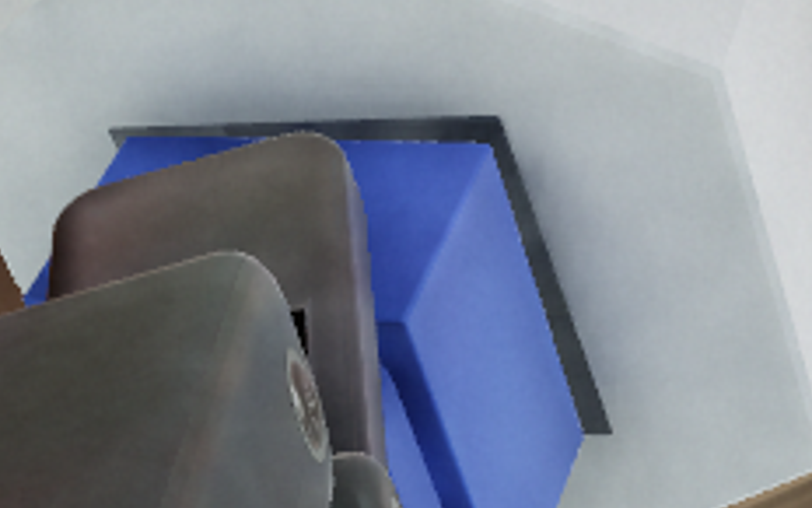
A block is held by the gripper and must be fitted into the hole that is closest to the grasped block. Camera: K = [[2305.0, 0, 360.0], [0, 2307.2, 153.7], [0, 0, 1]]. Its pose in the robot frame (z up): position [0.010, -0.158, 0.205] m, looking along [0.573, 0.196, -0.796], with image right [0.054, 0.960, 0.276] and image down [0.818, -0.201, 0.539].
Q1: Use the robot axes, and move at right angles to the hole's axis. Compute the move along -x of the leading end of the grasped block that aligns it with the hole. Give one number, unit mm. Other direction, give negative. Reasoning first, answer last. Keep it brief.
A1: Move right ≈ 0.1 mm, along [0.39, 0.77, 0.50]
Move to the far side ≈ 1.7 mm, along [0.91, -0.25, -0.32]
x: 0.1 × 0.39 + 1.7 × 0.91 = 1.6 mm
Answer: -1.6
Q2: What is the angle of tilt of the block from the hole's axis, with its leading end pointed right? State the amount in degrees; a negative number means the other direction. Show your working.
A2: Leading end at (359, 286)
10 mm back along its center line: (313, 375)
If it were straight, that would be at (316, 376)
The difference has a component of 3.2 px left
At about 12.91 px/mm, that's 3.2 / 12.91 = 0.2 mm
Its back end leans asin(0.2 / 10) = 1° that way, so its leading end points right
Answer: +1
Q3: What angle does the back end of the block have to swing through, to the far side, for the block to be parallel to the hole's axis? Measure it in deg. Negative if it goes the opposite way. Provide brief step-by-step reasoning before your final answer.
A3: Leading end at (359, 286)
10 mm back along its center line: (313, 375)
If it were straight, that would be at (316, 376)
The difference has a component of 1.2 px to the far side
At about 7.93 px/mm, that's 1.2 / 7.93 = 0.2 mm
Its back end leans asin(0.2 / 10) = 1° that way, so its leading end points to the near side
Answer: -1
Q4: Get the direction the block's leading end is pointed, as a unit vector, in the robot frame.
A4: [-0.13, 0.61, -0.79]
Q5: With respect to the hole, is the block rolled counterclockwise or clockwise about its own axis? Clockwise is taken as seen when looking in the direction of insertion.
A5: clockwise
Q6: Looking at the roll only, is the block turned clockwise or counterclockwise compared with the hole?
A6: clockwise
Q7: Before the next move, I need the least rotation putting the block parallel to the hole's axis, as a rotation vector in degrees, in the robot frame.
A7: [-2, 0, 0]
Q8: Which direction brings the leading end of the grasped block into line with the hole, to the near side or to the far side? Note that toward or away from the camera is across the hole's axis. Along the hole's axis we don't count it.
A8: far side
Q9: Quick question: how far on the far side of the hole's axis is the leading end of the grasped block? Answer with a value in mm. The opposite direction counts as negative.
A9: -1.7
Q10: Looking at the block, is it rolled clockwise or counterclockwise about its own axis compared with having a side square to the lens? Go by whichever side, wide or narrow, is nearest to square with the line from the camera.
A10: counterclockwise
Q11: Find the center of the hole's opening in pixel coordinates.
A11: (362, 283)
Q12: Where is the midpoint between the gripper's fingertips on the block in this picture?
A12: (282, 367)
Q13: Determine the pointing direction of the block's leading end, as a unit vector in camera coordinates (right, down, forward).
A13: [0.36, -0.65, 0.67]
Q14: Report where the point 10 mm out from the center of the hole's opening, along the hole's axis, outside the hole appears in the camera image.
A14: (320, 371)
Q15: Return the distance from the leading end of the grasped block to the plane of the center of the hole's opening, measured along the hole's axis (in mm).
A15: 1.9
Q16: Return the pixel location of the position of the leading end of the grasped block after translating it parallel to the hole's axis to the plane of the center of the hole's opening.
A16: (367, 270)
